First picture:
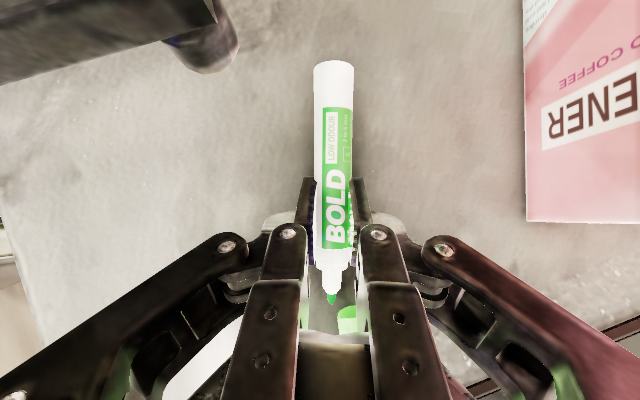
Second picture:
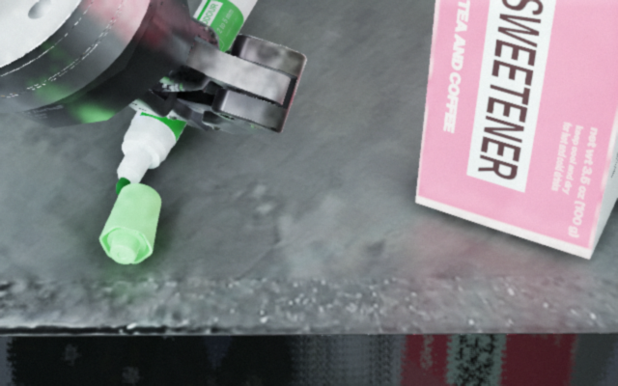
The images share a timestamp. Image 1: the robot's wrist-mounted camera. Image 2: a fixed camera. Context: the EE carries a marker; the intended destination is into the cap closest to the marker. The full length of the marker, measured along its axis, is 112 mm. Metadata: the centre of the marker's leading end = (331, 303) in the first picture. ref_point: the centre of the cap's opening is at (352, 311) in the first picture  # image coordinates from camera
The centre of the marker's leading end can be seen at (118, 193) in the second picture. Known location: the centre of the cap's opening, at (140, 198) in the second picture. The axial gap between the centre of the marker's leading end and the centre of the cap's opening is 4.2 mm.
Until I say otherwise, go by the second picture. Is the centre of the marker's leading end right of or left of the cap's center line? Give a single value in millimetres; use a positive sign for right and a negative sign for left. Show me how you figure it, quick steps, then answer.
Leading end at (118, 193), cap at (140, 198)
Gap along the axis ≈ 4.2 mm
Pushed straight in, it lands at (115, 201)
Its miss has a component of 22.9 px left
Scale that way ≈ 2.83 px/mm
Offset = 22.9 / 2.83 = 8.1 mm
=> -8.1

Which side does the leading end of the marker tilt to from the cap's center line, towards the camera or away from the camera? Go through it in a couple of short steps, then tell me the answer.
Leading end at (118, 193)
50 mm back along its center line: (175, 93)
If it were straight, that would be at (148, 100)
The difference has a component of 18.0 px towards the camera
At about 1.92 px/mm, that's 18.0 / 1.92 = 9.4 mm
Its rear end leans asin(9.4 / 50) = 11° that way, so its leading end points away from the camera
=> away

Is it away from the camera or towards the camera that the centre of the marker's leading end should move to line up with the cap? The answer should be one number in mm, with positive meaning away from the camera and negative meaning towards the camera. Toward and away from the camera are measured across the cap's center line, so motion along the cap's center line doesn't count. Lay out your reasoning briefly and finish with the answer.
The second picture: leading end at (118, 193), cap at (140, 198)
The first picture: leading end at (331, 303), cap at (352, 311)
Let g be the gap along the axis, d the offset away from the second picture's camera, and s the offset to the right in the second picture
s ≈ -8.1 mm
In the second picture it looks -0.7 mm out along the axis: 0.73 g - 0.68 d - 0.01 s = -0.7
In the first picture it looks 5.2 mm out along the axis: 0.93 g + 0.35 d + 0.09 s = 5.2
Solving: g = 4.2 mm, d = 5.7 mm
=> -5.7

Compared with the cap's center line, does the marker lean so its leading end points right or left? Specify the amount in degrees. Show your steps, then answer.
Leading end at (118, 193)
50 mm back along its center line: (175, 93)
If it were straight, that would be at (148, 100)
The difference has a component of 24.0 px right
At about 2.69 px/mm, that's 24.0 / 2.69 = 8.9 mm
Its rear end leans asin(8.9 / 50) = 10° that way, so its leading end points left
=> 10° left
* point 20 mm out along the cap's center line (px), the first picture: (343, 270)
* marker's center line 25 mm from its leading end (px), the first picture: (331, 254)
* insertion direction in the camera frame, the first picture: [0.21, 0.98, -0.07]
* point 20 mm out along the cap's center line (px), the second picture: (152, 159)
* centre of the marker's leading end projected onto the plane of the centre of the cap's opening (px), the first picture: (333, 312)

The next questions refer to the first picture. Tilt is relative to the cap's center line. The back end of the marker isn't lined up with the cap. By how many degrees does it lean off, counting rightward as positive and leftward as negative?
+12°

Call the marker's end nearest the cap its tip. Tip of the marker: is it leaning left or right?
Left.
